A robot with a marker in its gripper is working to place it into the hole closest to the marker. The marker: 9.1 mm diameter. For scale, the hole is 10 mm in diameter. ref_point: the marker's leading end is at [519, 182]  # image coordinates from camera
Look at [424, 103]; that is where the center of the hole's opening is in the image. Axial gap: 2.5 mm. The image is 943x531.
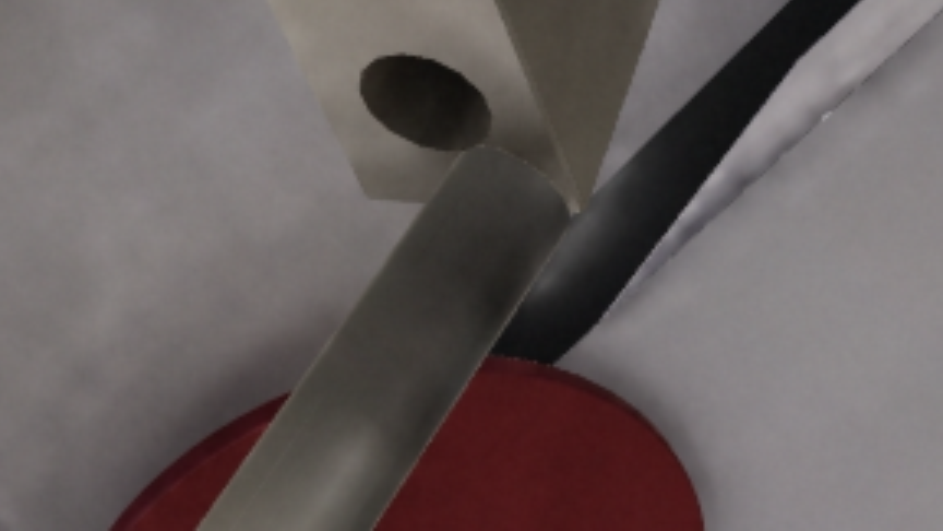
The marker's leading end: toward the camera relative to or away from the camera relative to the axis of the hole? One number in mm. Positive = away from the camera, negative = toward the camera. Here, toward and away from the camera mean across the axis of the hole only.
+0.7

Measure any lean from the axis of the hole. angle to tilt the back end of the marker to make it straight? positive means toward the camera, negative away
+13°

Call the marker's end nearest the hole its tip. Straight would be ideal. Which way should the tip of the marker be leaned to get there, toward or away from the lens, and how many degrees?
Away from the lens, 13°

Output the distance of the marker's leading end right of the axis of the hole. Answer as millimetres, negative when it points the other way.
+8.2

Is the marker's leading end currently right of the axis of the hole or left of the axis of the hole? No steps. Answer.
right

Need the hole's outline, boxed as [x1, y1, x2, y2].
[359, 53, 492, 151]

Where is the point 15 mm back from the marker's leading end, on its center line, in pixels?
[401, 356]

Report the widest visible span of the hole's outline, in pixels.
139

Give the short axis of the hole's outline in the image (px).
84

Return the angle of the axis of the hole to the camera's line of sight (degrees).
53

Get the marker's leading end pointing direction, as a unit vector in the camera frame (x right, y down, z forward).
[0.56, -0.71, 0.43]

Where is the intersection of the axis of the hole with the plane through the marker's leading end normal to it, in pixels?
[412, 130]

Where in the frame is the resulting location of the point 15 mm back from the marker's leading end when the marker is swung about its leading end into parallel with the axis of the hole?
[450, 360]

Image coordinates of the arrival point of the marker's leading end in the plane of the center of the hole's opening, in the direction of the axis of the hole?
[530, 155]
